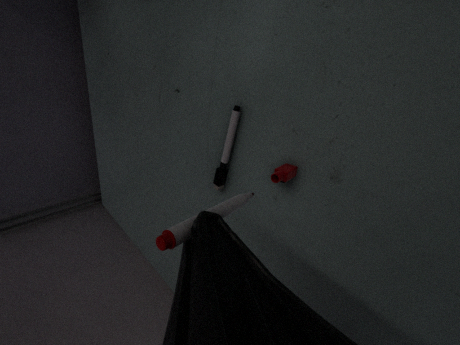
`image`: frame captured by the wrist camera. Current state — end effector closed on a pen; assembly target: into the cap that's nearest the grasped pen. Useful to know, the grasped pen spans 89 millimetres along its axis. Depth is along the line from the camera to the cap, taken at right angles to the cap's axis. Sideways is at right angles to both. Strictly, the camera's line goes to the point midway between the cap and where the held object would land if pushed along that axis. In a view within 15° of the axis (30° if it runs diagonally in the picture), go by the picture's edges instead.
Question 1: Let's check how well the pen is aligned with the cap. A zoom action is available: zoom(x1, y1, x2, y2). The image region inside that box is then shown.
zoom(200, 140, 300, 240)
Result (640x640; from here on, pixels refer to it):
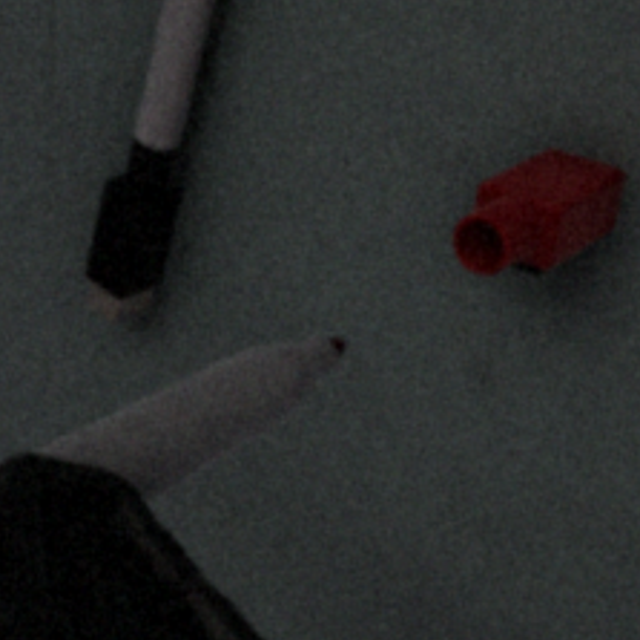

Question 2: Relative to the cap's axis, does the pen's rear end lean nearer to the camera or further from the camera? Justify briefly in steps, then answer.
If it were straight, the pen would be seen about 41° from end-on
It's seen about 32° from end-on
Its rear end leans 41 - 32 = 9° nearer to the camera, so its leading end points further from the camera
Answer: Nearer

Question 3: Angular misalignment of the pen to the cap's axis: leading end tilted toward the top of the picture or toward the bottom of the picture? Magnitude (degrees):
Down, 1°

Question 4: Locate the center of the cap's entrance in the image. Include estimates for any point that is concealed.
(480, 245)

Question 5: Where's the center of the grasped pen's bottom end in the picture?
(340, 344)

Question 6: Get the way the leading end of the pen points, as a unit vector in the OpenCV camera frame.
[0.55, -0.17, 0.82]

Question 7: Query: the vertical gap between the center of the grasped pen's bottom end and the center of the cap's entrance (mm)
37.0 mm

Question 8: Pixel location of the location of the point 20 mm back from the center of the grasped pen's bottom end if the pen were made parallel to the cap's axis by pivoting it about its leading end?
(240, 402)

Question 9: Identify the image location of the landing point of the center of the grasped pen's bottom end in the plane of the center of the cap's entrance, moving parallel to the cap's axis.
(485, 260)
